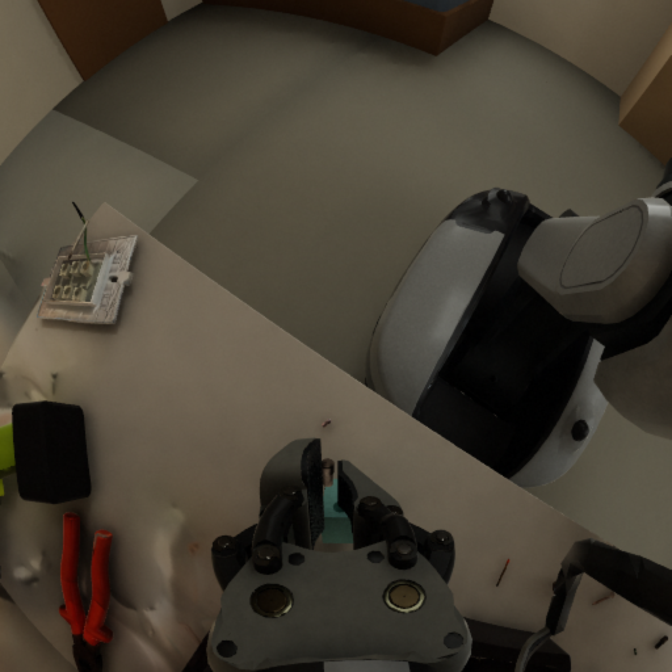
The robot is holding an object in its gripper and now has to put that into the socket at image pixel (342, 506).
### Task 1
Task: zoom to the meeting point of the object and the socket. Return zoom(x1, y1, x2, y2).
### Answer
zoom(260, 410, 400, 550)
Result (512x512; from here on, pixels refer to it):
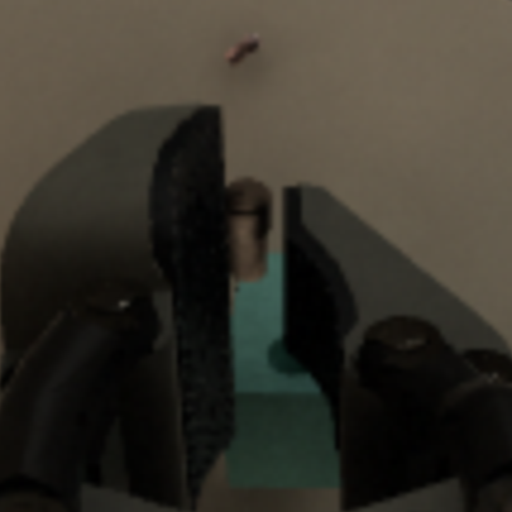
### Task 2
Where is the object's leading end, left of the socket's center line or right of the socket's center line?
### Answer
Left
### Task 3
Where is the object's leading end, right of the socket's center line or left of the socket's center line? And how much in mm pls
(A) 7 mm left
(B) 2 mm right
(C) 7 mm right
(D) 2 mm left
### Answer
A
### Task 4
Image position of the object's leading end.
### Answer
(248,274)
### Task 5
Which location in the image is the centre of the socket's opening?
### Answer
(300,354)
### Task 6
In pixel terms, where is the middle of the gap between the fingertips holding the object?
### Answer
(254,207)
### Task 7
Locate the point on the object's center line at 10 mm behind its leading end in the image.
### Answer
(247,222)
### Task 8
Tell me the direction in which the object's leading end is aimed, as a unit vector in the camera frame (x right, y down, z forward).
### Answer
[0.01, 0.97, 0.25]
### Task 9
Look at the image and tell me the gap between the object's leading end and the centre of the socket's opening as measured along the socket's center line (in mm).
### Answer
18
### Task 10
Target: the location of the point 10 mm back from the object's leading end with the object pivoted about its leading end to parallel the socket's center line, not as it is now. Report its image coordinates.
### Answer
(243,222)
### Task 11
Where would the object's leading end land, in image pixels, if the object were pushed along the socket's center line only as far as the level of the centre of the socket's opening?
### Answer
(256,356)
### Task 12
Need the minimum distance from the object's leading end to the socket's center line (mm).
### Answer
7
